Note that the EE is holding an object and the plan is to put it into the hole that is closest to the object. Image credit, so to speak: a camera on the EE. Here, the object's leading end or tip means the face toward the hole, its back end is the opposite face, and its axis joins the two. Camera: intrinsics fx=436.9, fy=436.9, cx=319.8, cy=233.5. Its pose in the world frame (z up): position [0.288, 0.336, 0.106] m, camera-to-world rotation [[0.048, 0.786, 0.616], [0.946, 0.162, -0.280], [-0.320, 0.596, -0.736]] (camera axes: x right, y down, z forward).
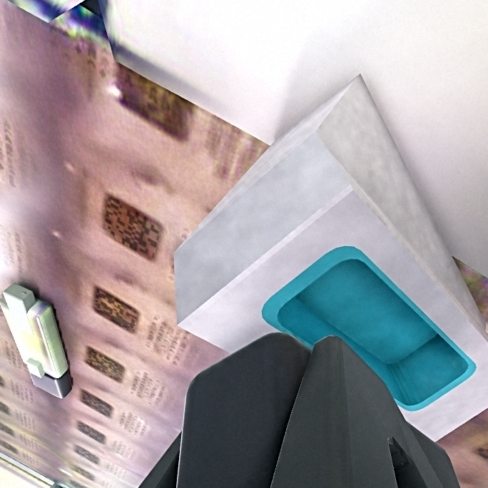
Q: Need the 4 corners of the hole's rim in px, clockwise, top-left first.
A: (267, 317), (352, 251), (473, 367), (411, 409)
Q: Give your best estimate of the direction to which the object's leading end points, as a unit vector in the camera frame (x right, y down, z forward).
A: [-0.14, -0.63, 0.76]
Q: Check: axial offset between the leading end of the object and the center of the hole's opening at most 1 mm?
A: No
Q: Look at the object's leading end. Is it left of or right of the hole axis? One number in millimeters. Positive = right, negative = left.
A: -14.1
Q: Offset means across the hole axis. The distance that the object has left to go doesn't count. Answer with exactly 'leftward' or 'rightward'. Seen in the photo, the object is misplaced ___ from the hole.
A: leftward
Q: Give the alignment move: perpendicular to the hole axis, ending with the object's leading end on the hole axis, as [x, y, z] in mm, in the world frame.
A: [6.6, 13.2, -9.4]
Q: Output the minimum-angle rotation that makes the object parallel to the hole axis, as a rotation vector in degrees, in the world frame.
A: [-8, -2, 1]
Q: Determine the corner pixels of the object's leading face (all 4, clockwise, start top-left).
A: (185, 371), (279, 317), (443, 443), (374, 473)
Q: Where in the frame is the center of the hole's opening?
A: (388, 346)
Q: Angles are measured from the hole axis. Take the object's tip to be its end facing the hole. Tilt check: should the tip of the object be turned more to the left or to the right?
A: left
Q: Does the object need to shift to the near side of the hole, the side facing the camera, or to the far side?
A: far
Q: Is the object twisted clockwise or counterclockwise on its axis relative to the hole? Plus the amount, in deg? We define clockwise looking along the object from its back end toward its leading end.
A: 2° clockwise
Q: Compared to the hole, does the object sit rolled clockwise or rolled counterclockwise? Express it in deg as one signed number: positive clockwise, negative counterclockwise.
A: 2
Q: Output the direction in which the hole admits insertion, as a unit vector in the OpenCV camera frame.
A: [-0.29, -0.58, 0.76]
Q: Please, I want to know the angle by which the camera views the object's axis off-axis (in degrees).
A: 63
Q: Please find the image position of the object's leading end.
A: (338, 414)
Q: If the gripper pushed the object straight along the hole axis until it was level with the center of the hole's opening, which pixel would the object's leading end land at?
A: (314, 347)
